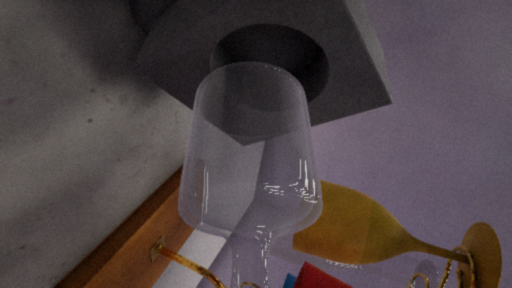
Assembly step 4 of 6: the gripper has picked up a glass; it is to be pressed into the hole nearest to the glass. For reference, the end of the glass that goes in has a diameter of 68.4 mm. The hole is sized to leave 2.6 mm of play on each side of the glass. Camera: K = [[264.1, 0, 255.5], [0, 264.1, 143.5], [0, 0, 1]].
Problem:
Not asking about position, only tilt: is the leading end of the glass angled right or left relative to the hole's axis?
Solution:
Left
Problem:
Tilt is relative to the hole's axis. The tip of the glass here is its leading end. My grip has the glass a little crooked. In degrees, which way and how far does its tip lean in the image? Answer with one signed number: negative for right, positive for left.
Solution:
6.2°
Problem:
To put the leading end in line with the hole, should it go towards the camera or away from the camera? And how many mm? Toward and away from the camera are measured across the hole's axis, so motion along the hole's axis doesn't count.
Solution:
Towards, 9.7 mm
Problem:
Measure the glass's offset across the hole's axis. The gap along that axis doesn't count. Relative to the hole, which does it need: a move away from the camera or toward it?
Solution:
toward
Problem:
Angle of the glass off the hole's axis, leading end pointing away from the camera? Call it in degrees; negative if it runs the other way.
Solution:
6.1
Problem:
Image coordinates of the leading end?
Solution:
(250, 106)
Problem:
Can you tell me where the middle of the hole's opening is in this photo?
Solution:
(268, 75)
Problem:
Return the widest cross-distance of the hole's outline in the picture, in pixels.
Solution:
120 px
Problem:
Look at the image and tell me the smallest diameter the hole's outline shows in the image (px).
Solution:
87 px
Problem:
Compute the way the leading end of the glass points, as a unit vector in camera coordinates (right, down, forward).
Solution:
[-0.01, -0.82, 0.57]
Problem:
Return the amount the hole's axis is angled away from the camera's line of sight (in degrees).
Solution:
46.1°
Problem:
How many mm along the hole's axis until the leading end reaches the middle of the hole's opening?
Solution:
17.8 mm
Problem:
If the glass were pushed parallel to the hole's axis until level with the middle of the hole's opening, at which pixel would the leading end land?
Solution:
(253, 84)
